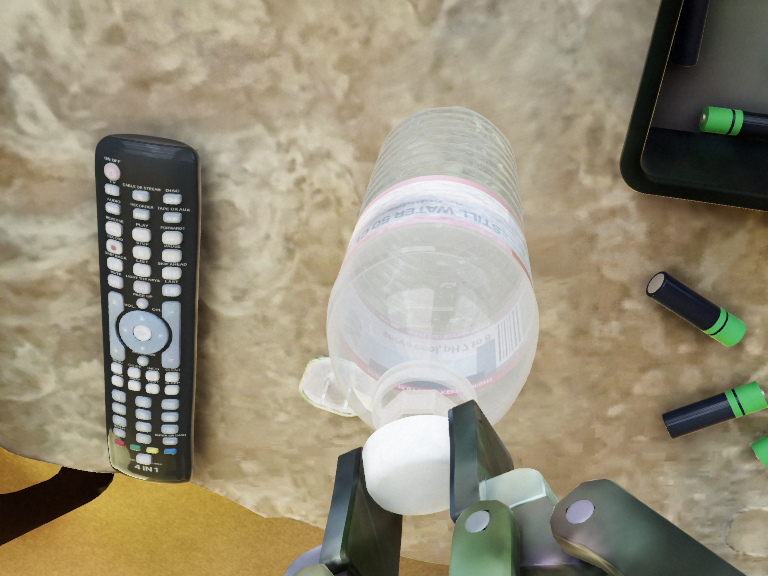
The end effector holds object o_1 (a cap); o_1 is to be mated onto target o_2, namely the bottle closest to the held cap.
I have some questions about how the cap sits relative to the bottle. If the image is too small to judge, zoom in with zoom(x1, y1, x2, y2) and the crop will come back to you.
zoom(320, 340, 520, 540)
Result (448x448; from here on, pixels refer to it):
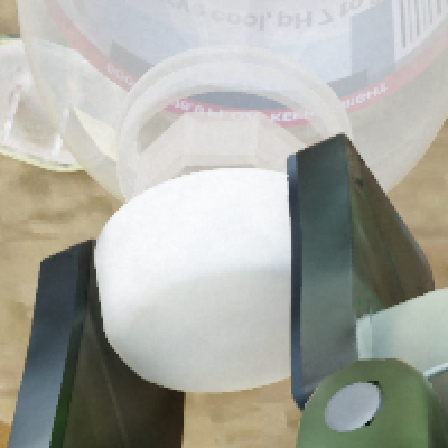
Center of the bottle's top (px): (225, 226)
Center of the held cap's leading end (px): (218, 243)
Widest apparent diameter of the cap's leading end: 249 px
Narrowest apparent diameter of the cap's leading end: 143 px
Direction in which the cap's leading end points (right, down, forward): [-0.11, -0.68, 0.72]
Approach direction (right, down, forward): [0.10, -0.49, 0.86]
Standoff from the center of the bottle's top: 5 mm
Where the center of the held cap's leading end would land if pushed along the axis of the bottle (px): (221, 210)
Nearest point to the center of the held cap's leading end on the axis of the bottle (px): (221, 259)
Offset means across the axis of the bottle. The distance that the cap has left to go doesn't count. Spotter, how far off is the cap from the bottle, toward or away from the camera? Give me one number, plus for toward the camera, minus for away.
+2 mm
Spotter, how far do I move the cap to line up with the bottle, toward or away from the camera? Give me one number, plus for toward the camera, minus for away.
-2 mm
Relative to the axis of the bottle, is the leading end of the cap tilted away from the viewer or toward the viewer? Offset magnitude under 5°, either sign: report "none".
Toward
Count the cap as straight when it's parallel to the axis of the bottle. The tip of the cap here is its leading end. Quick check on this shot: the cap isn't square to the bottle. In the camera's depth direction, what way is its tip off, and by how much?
Toward the camera, 13°
